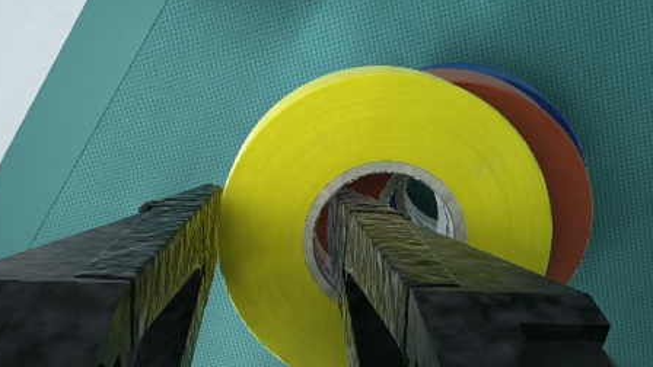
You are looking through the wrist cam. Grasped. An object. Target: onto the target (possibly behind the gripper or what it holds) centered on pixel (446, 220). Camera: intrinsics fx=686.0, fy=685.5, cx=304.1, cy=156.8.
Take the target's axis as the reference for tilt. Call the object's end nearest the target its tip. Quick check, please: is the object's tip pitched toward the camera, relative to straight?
No
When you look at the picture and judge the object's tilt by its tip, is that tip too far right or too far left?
The tip is too far left.
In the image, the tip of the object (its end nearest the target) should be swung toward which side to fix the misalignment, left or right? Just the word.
right
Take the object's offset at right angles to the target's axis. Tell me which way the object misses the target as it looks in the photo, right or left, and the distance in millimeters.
Left, 17.8 millimeters
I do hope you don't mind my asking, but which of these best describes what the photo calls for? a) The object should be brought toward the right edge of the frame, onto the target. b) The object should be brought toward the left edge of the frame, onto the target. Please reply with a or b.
a
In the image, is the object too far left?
Yes
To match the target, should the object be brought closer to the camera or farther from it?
Farther
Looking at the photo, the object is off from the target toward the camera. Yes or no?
Yes
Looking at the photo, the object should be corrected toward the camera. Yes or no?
No
